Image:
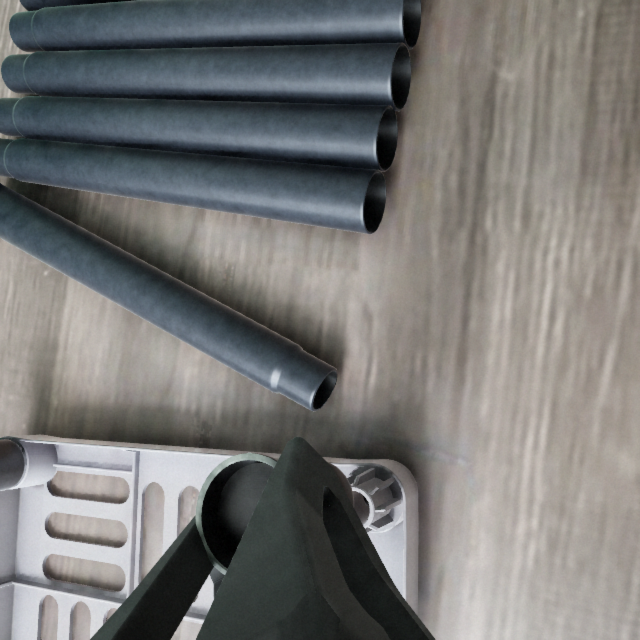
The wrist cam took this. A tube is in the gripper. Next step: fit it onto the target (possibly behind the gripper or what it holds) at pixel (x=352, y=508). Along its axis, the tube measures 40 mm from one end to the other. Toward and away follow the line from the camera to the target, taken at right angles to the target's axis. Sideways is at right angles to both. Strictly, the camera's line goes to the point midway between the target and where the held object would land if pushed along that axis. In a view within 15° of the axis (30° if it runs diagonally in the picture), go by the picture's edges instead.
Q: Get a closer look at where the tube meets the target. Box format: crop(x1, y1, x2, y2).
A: crop(230, 390, 410, 570)
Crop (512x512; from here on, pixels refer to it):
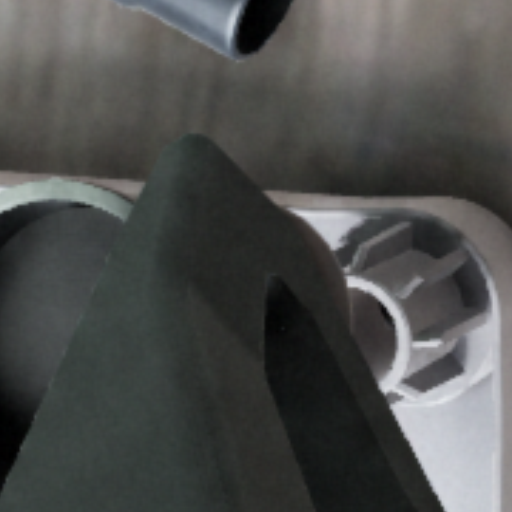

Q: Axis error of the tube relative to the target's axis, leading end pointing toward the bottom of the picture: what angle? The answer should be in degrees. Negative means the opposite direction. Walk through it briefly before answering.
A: Leading end at (249, 314)
30 mm back along its center line: (109, 347)
If it were straight, that would be at (111, 380)
The difference has a component of 29.5 px toward the top of the picture
At about 12.45 px/mm, that's 29.5 / 12.45 = 2.4 mm
Its rear end leans asin(2.4 / 30) = 5° that way, so its leading end points toward the bottom of the picture
Final answer: 5
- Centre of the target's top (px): (348, 338)
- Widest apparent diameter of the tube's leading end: 239 px
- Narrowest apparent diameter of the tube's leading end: 210 px
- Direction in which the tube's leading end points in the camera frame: [0.38, 0.18, 0.91]
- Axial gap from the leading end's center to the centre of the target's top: 29.5 mm
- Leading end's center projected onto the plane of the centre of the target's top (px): (349, 268)
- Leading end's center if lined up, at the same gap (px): (249, 396)
